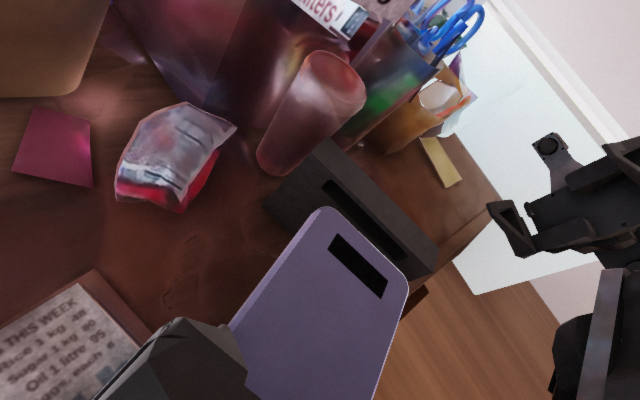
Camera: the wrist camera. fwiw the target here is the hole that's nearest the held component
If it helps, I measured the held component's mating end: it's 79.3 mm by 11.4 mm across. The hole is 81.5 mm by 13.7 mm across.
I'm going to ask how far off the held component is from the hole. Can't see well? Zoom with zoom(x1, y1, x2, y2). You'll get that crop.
zoom(150, 30, 520, 400)
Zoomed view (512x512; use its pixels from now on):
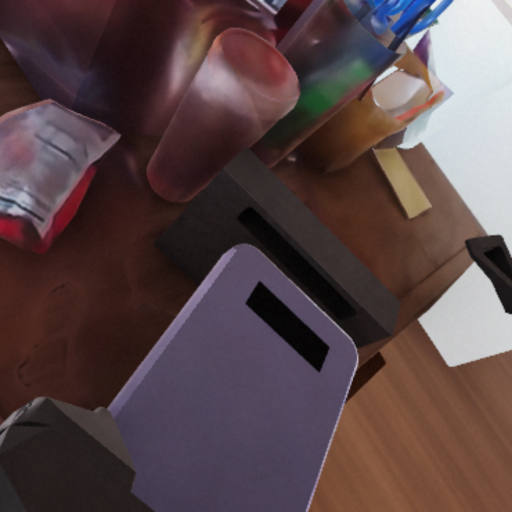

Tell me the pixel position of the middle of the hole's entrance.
[297, 265]

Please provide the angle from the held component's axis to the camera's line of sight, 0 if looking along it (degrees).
52°

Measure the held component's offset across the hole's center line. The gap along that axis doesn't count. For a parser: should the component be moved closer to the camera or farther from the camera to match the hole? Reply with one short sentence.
It should be moved farther from the camera.

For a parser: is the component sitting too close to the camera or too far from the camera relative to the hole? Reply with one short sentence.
It is too close to the camera.

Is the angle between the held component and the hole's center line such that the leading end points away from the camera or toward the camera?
Toward

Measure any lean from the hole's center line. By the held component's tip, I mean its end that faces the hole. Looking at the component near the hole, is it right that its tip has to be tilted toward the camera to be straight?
No

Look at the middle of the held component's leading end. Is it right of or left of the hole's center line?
Right

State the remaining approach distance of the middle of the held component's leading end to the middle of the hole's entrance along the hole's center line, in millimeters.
27.7 mm

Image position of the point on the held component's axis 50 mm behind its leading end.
[251, 385]

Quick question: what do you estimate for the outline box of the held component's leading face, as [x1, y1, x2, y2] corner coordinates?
[239, 241, 356, 346]

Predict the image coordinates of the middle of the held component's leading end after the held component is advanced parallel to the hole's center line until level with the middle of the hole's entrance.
[316, 260]

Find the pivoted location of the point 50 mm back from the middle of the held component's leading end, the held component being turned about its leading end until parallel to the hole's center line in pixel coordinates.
[254, 380]

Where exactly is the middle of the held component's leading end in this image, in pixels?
[298, 296]
